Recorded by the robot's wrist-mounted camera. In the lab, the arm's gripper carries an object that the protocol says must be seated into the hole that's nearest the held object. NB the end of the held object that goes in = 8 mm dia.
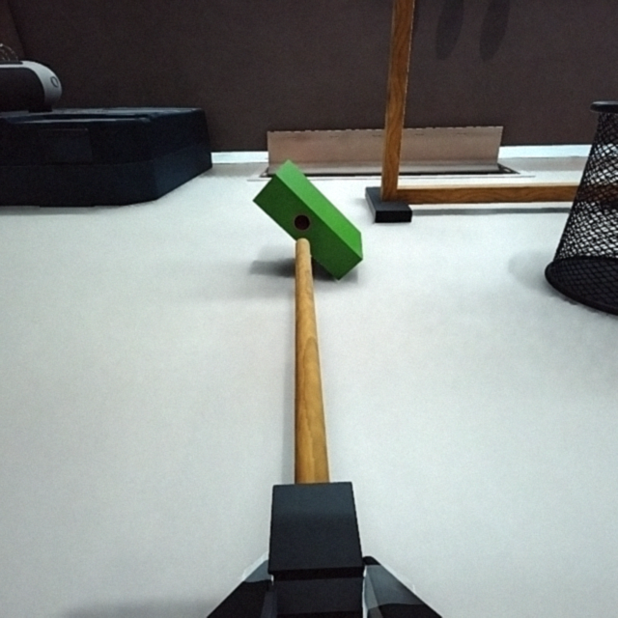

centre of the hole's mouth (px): (301, 222)
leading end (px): (302, 244)
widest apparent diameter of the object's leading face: 14 px
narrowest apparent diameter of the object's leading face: 13 px
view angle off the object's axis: 20.7°
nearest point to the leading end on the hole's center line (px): (298, 233)
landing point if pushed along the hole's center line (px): (305, 232)
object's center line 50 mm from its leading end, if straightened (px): (290, 282)
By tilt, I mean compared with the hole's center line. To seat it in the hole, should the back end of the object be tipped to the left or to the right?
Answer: left
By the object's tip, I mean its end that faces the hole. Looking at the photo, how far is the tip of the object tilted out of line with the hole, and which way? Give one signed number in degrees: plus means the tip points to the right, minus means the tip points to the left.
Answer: -6.8°
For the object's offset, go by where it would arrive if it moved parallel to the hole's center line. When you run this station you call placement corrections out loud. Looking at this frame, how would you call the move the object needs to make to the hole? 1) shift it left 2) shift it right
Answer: 1
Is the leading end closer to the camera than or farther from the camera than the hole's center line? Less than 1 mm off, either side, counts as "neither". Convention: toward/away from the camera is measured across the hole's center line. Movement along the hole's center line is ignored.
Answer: farther
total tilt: 7.1°
